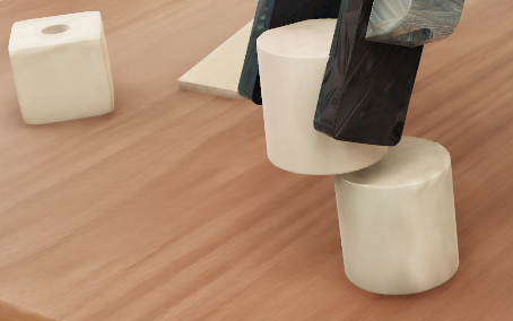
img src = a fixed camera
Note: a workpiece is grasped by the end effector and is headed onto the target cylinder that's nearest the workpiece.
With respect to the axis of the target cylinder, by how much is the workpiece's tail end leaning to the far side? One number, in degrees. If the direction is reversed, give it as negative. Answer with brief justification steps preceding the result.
If it were straight, the workpiece would be seen about 66° from end-on
It's seen about 67° from end-on
Its tail end leans 67 - 66 = 1° to the far side, so its lower end points to the near side
So: 1

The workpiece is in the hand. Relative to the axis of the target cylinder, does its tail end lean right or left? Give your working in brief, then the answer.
Lower end at [327, 151]
20 mm back along its center line: [322, 73]
If it were straight, that would be at [319, 75]
The difference has a component of 2.8 px right
At about 4.24 px/mm, that's 2.8 / 4.24 = 0.7 mm
Its tail end leans asin(0.7 / 20) = 2° that way, so its lower end points left
So: right
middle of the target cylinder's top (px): [391, 159]
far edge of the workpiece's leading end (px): [326, 129]
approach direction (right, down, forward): [0.07, 0.92, 0.39]
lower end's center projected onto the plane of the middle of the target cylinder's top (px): [328, 163]
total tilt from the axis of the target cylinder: 3 degrees
